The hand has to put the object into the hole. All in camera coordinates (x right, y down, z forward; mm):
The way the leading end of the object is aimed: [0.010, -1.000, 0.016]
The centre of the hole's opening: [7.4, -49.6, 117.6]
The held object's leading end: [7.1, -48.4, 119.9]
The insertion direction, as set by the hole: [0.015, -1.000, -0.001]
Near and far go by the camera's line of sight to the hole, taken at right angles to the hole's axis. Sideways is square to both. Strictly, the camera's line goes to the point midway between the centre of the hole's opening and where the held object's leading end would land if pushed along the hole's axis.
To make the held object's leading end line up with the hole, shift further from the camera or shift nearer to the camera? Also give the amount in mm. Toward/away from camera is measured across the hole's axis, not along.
Nearer, 2 mm
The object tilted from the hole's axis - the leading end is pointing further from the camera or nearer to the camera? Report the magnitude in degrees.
Further, 1°
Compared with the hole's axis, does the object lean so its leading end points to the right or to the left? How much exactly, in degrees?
0°
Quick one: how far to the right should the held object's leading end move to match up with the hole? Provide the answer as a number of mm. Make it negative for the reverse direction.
1
